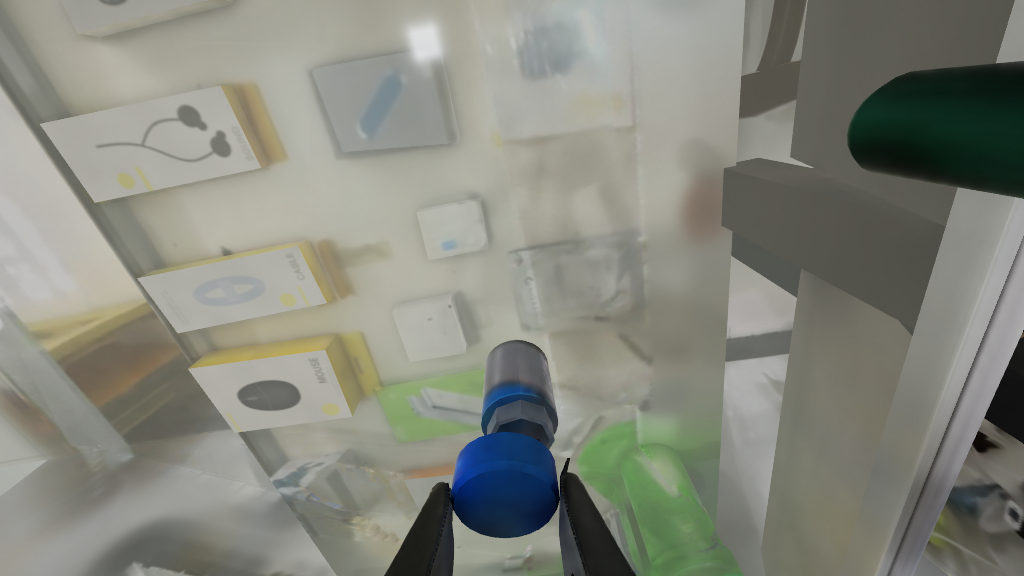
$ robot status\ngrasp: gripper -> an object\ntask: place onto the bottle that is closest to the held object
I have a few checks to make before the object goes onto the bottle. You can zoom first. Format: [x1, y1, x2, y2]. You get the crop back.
[410, 300, 640, 530]
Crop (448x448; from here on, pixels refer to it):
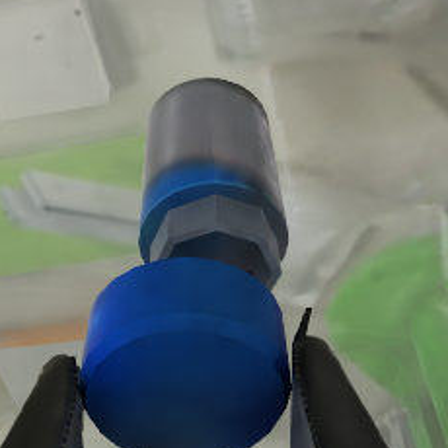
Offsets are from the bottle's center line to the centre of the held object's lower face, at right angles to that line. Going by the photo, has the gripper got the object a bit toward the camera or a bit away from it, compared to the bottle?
A bit toward the camera, 8 mm.
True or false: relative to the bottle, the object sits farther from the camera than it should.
False
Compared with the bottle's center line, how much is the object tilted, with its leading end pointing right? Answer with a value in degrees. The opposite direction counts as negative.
+1
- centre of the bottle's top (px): (215, 274)
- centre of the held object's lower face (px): (185, 330)
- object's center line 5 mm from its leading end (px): (185, 364)
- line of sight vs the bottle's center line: 47°
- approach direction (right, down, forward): [-0.02, -0.43, 0.90]
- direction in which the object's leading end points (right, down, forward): [-0.01, -0.42, 0.91]
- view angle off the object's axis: 50°
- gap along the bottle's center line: 17 mm
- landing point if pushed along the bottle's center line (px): (185, 236)
